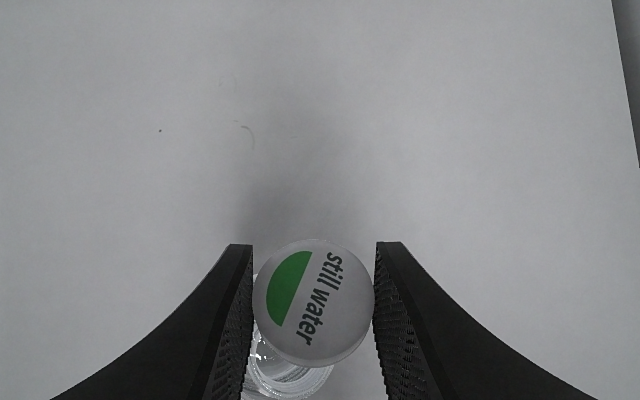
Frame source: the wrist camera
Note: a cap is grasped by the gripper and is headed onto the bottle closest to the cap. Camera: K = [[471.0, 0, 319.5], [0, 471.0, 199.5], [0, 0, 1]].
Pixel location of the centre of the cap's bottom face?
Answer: (313, 307)
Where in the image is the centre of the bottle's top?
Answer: (291, 354)
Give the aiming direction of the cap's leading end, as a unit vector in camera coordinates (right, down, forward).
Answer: [0.00, 0.47, 0.88]
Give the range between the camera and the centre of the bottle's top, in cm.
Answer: 15.1 cm
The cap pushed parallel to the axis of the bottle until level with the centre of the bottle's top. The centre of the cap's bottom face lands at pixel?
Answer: (304, 306)
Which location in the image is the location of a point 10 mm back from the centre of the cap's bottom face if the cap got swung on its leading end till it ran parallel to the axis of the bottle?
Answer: (319, 308)
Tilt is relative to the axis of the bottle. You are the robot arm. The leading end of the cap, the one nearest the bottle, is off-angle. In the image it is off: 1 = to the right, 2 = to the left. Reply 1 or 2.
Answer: 1
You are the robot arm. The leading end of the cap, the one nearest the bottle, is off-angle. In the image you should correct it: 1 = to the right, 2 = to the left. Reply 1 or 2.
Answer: 2
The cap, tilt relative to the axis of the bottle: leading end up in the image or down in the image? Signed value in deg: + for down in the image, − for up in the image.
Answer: 15.8
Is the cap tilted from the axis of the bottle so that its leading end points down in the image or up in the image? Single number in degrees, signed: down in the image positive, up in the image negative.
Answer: 15.8
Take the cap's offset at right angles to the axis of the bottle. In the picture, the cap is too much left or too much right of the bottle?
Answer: Too much right
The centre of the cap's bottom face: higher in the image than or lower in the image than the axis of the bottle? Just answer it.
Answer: higher
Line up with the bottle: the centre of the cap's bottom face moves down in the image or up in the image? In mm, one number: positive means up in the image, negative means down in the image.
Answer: -14
